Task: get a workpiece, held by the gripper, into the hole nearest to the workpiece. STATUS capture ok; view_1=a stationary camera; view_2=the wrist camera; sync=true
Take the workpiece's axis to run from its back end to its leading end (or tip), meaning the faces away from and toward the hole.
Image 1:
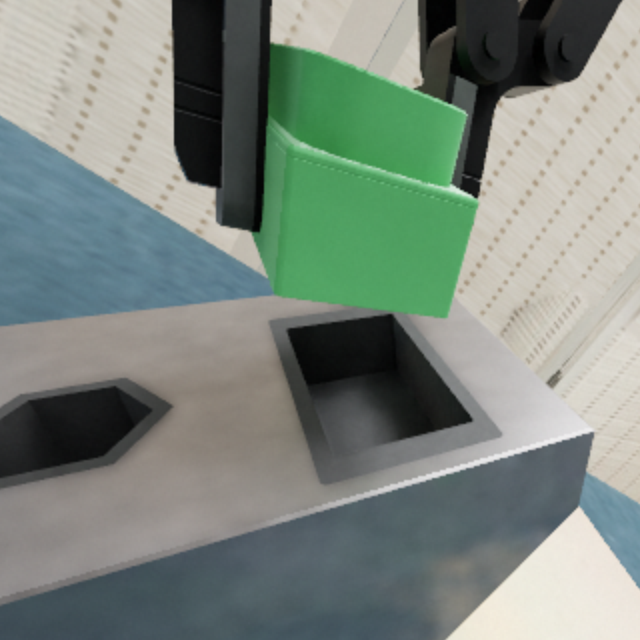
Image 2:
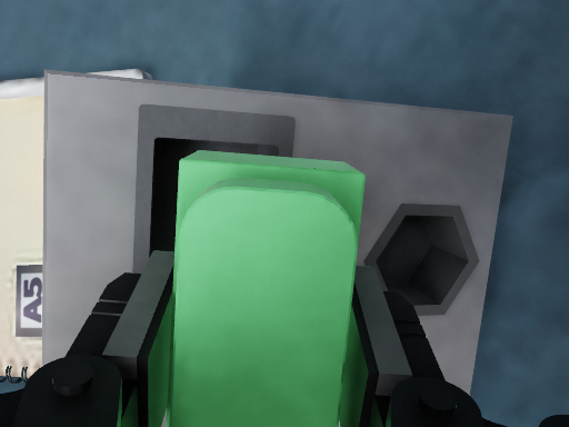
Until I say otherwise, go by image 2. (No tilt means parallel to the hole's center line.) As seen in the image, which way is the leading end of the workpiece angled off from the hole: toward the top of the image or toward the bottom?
bottom

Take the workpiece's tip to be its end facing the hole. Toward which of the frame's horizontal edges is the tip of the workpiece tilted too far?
Toward the bottom edge

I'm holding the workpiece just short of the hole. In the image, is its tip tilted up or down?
Down

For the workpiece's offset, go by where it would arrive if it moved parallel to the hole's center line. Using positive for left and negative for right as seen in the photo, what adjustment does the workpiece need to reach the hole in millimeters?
+5.2 mm

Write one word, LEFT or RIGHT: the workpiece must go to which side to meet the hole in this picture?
LEFT

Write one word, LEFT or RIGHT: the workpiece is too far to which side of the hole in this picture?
RIGHT

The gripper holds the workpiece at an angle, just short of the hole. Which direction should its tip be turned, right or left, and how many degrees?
Left, 15.9 degrees

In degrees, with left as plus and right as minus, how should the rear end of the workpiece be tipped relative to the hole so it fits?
-15.9°
